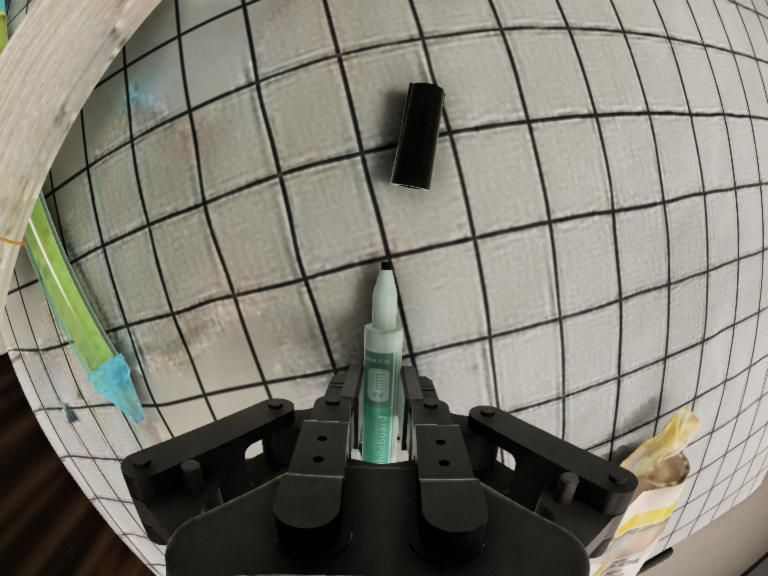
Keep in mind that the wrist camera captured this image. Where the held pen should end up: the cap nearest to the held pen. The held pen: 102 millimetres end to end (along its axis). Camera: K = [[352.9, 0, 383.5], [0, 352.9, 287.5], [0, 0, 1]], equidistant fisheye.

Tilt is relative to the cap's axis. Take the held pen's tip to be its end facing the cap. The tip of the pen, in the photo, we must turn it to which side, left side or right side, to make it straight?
right
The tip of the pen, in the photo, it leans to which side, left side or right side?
left
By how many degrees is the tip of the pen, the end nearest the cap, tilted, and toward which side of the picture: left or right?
8° to the left
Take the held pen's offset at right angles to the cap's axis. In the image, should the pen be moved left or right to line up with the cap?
Right
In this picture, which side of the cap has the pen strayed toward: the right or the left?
It has strayed toward the left.
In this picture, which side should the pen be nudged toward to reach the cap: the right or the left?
It should be nudged toward the right.
